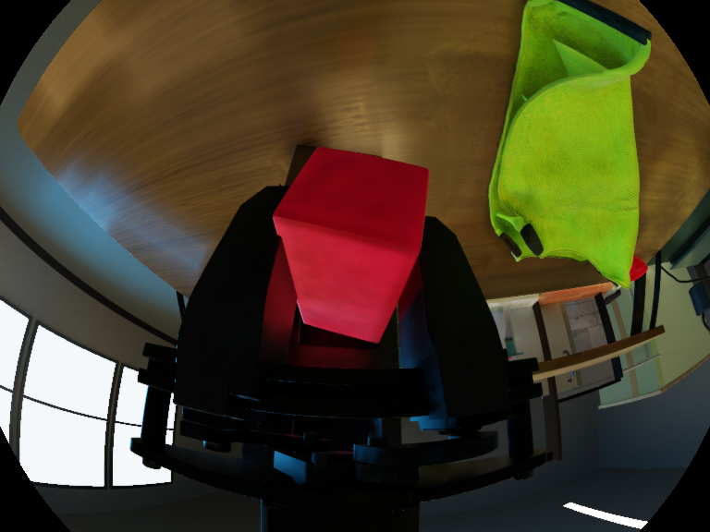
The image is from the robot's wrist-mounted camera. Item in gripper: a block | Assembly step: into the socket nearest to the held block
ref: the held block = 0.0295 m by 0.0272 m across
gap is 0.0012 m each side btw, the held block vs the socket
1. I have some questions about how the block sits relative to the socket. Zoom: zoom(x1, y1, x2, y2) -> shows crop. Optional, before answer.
zoom(230, 140, 510, 420)
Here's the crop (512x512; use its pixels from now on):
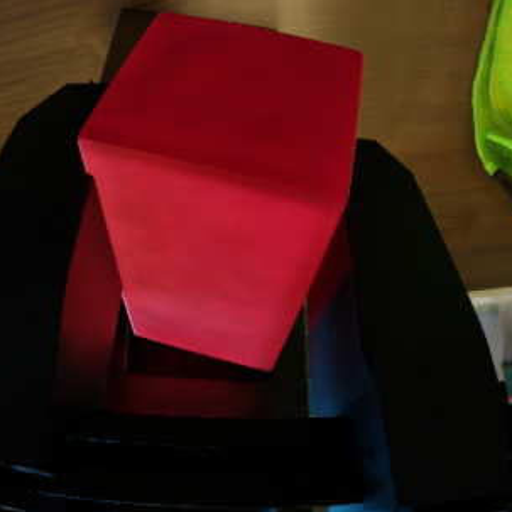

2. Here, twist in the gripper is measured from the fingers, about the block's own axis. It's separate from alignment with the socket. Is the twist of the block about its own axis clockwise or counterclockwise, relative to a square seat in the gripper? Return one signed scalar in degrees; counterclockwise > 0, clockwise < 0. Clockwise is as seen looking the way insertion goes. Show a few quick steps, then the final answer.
Across its leading end, its midline runs from (153, 280) to (284, 314)
Square in the fingers, that would run from (150, 294) to (286, 299)
So it's rolled about 14° clockwise
=> -14

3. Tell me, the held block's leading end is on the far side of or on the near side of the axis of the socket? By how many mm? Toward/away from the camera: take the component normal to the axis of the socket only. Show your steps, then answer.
Leading end at (218, 297), socket at (202, 313)
Gap along the axis ≈ 3.4 mm
Pushed straight in, it lands at (215, 304)
Its miss has a component of 14.0 px to the far side
Scale that way ≈ 4.13 px/mm
Offset = 14.0 / 4.13 = 3.4 mm
=> 3.4 mm to the far side

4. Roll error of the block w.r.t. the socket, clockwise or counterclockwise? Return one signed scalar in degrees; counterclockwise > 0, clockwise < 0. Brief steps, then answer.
Across its leading end, its midline runs from (153, 280) to (284, 314)
Matched to the socket, that would run from (150, 295) to (286, 299)
So it's rolled about 14° clockwise
=> -14

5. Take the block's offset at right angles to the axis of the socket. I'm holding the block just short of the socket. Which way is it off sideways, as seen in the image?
Right.

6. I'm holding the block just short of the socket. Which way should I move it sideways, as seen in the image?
Left.

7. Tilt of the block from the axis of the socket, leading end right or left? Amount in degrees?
8 degrees right

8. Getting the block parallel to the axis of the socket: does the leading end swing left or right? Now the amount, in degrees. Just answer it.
8 degrees left

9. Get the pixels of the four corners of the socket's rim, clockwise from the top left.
(135, 247), (270, 261), (274, 382), (123, 372)

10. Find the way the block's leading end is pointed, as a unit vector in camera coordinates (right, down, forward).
[-0.05, 0.54, 0.84]

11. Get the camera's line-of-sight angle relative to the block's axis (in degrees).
25

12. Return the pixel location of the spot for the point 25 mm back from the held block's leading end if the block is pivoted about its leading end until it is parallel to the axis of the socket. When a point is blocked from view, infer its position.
(243, 239)
